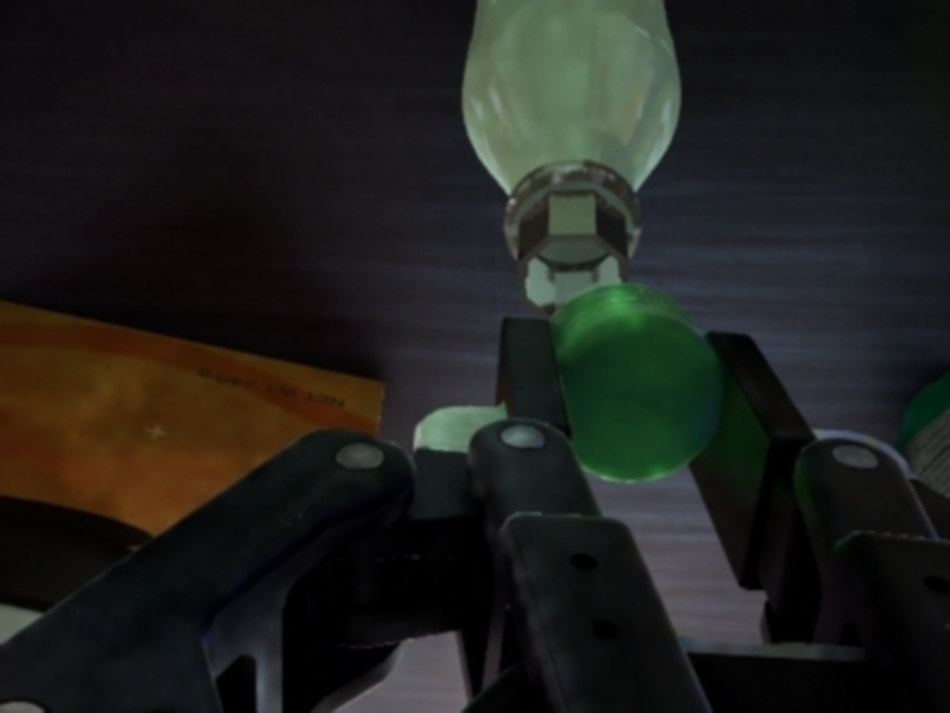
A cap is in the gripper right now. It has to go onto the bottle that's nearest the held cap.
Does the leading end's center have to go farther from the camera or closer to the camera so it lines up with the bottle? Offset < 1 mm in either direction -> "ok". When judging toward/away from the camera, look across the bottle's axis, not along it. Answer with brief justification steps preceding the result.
Leading end at [615, 360], bottle at [573, 280]
Gap along the axis ≈ 25.9 mm
Pushed straight on, it lands at [609, 266]
Its miss has a component of 12.5 px closer to the camera
Scale that way ≈ 4.75 px/mm
Offset = 12.5 / 4.75 = 2.6 mm
Final answer: Farther

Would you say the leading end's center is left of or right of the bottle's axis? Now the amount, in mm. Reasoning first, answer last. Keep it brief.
Leading end at [615, 360], bottle at [573, 280]
Gap along the axis ≈ 25.9 mm
Pushed straight on, it lands at [609, 266]
Its miss has a component of 37.4 px right
Scale that way ≈ 5.79 px/mm
Offset = 37.4 / 5.79 = 6.5 mm
Final answer: Right, 6.5 mm

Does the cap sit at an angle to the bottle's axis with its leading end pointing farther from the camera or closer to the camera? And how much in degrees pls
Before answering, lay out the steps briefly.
Leading end at [615, 360]
10 mm back along its center line: [627, 382]
If it were straight, that would be at [618, 403]
The difference has a component of 17.3 px closer to the camera
At about 5.15 px/mm, that's 17.3 / 5.15 = 3.4 mm
Its rear end leans asin(3.4 / 10) = 20° that way, so its leading end points farther from the camera
Final answer: Farther, 20°
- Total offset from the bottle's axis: 7.0 mm
